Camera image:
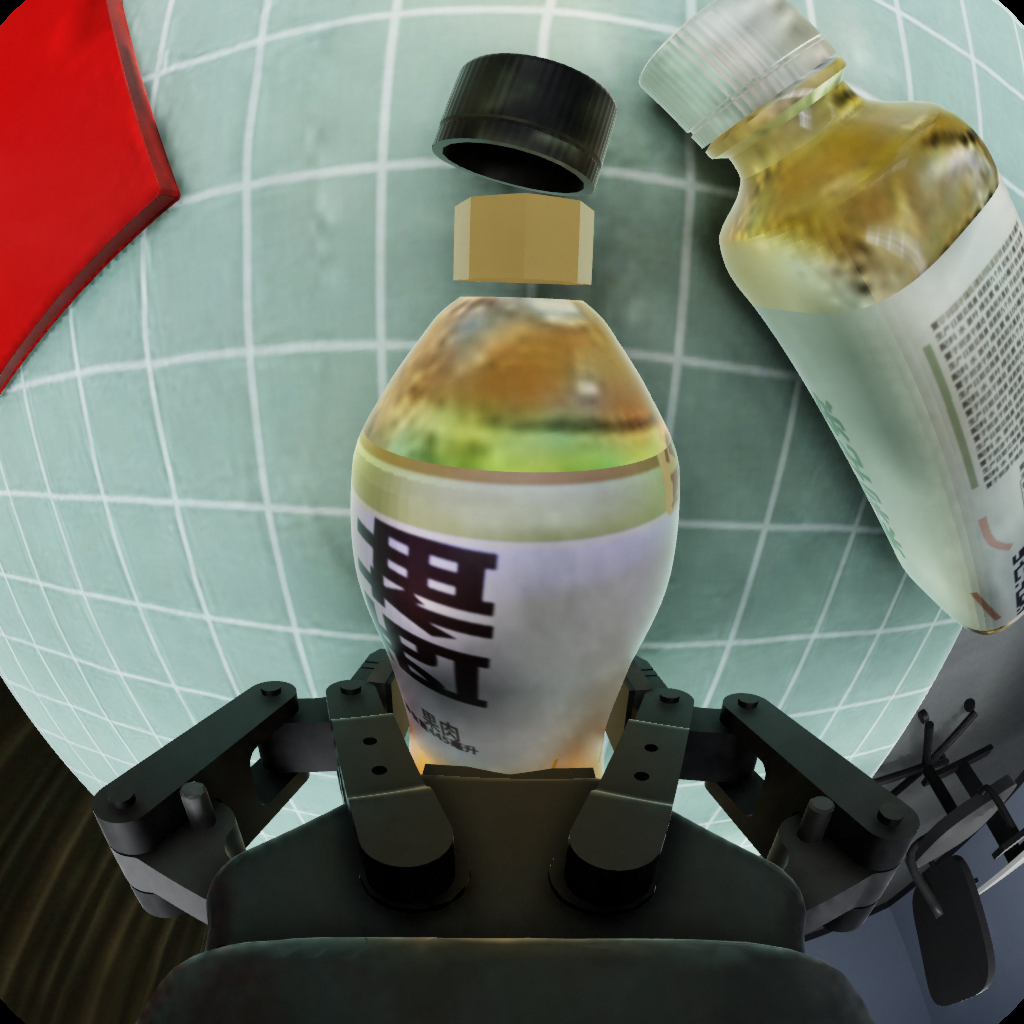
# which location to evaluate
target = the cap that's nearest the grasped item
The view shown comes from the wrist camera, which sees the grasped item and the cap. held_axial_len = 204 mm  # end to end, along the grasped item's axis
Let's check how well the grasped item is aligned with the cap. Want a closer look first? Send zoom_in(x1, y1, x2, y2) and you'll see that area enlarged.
zoom_in(190, 80, 790, 680)
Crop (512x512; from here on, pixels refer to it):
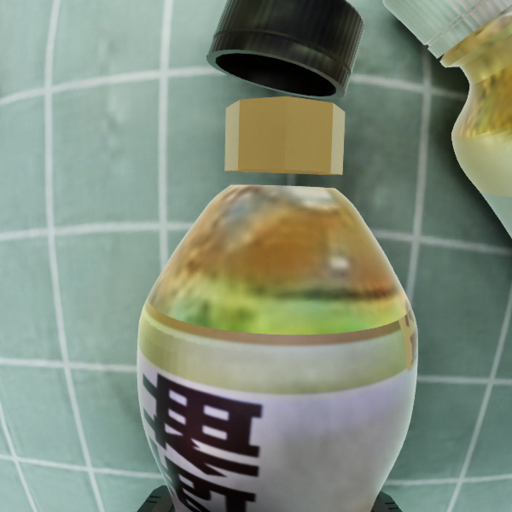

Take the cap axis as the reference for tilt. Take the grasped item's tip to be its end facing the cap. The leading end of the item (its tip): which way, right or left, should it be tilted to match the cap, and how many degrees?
Right, 14°

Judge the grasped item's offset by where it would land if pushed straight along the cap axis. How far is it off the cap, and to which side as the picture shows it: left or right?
4.1 mm to the right
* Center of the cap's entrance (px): (275,75)
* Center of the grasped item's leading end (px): (285,108)
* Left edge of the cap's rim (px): (215,61)
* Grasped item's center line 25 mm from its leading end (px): (282,218)
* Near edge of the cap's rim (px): (279,59)
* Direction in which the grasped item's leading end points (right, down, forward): [0.03, -0.90, -0.43]
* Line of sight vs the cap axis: 75°
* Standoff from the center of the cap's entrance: 6.9 mm
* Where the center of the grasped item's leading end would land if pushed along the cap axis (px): (294,80)
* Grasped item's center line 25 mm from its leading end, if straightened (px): (254,214)
